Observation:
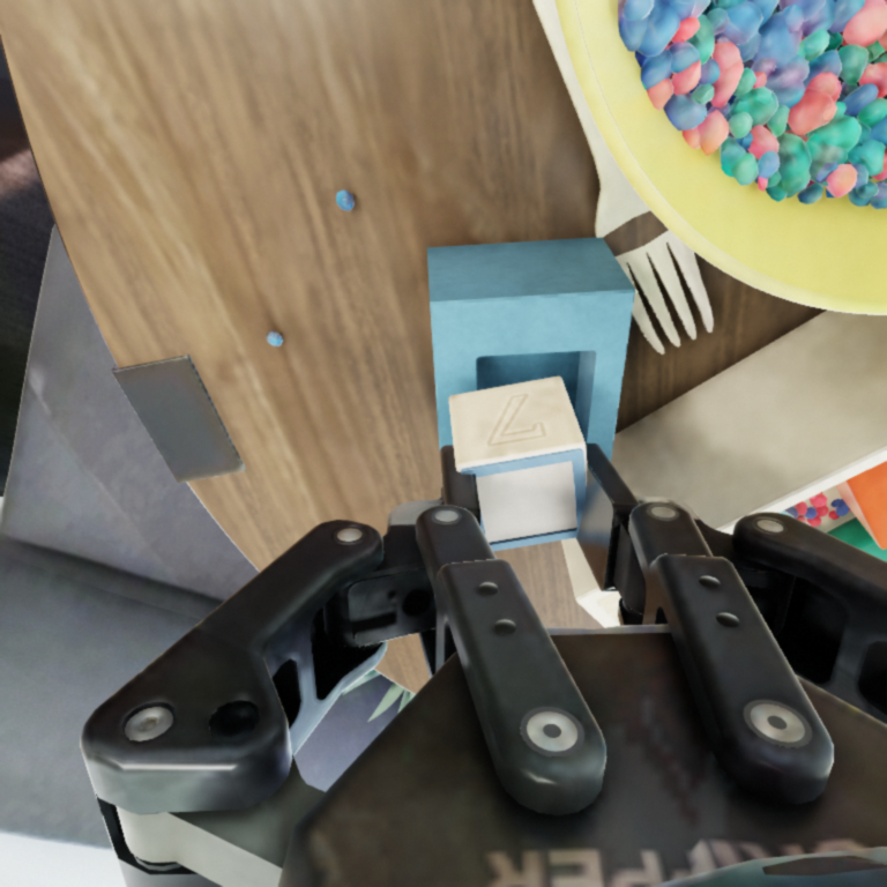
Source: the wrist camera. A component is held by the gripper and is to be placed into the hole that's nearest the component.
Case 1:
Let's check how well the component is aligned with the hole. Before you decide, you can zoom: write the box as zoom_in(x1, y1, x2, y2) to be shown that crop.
zoom_in(360, 290, 650, 580)
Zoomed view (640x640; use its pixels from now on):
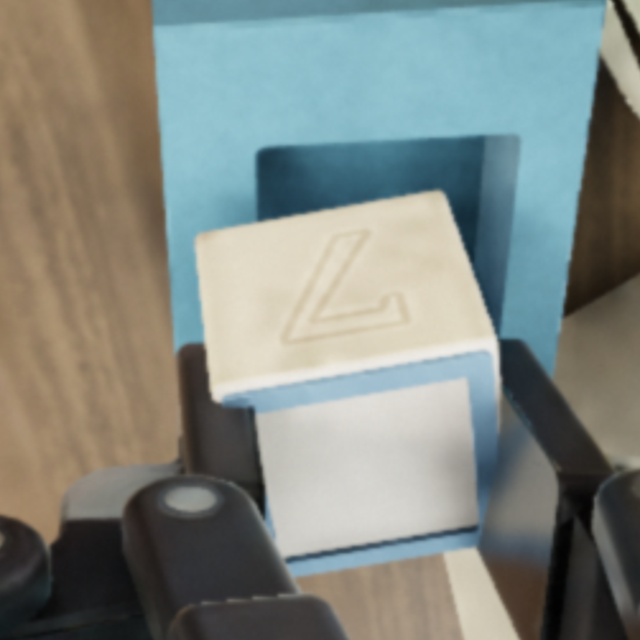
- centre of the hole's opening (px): (383, 250)
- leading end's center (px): (332, 307)
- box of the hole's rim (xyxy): [255, 131, 522, 358]
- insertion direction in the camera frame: [-0.04, -0.61, 0.79]
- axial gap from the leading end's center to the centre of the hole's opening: 13.0 mm
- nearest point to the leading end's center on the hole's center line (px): (399, 309)
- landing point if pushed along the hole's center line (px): (320, 248)
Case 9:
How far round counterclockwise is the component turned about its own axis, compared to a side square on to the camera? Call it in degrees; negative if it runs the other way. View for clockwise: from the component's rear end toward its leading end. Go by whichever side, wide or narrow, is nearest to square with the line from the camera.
-3.8
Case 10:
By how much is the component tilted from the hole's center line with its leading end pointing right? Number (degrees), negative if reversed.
-1.2
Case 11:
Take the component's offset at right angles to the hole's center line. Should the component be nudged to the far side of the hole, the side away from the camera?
Yes
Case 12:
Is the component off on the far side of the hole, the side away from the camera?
No
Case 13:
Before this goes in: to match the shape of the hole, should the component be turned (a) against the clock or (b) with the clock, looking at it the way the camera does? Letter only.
b
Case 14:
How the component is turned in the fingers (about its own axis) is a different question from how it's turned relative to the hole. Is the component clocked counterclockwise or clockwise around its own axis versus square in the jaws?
counterclockwise
